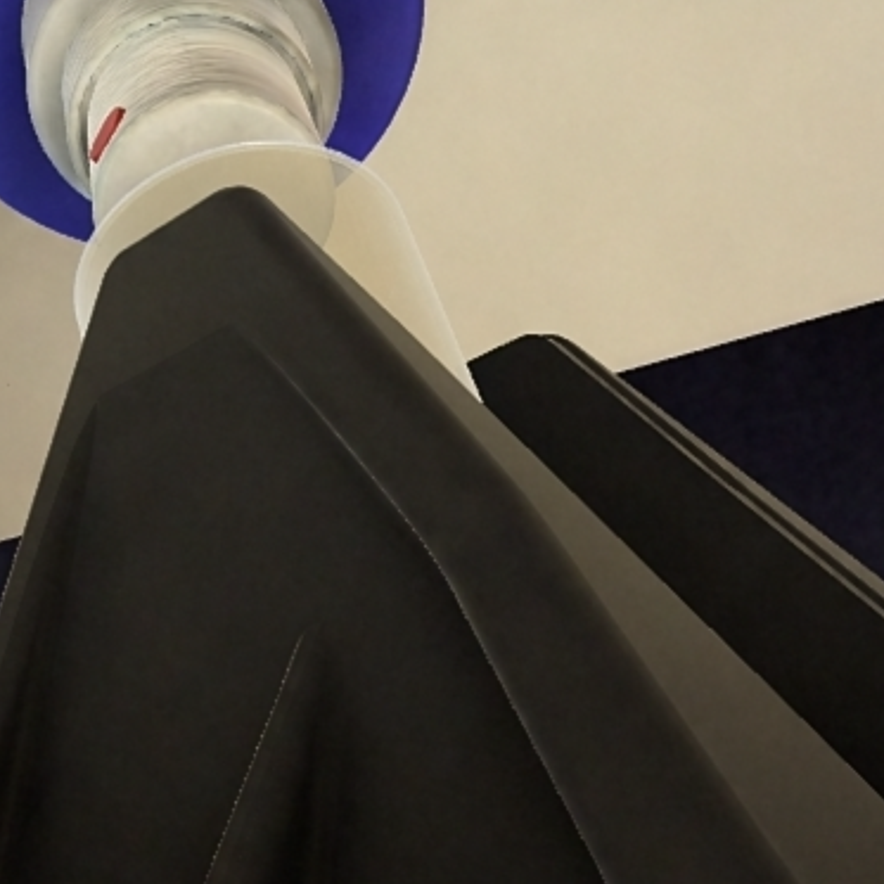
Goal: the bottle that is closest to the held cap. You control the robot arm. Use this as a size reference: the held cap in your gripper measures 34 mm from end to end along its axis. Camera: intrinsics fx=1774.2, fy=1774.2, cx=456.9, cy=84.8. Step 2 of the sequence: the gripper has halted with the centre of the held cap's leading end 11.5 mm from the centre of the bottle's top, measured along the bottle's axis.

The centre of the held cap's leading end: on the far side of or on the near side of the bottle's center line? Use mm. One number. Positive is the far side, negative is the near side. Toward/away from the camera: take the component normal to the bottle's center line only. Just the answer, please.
0
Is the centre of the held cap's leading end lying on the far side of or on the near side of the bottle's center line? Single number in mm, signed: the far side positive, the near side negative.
0
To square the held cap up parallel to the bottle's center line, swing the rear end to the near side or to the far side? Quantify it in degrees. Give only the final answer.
17° to the near side
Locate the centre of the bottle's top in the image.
(217, 208)
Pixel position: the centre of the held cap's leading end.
(246, 276)
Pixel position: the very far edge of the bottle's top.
(245, 315)
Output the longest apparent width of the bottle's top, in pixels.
245
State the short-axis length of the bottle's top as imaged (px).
224
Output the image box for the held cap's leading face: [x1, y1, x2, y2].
[74, 138, 410, 401]
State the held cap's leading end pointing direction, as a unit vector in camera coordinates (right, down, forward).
[-0.29, -0.56, 0.77]
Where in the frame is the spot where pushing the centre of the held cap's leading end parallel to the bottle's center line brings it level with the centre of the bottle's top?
(228, 210)
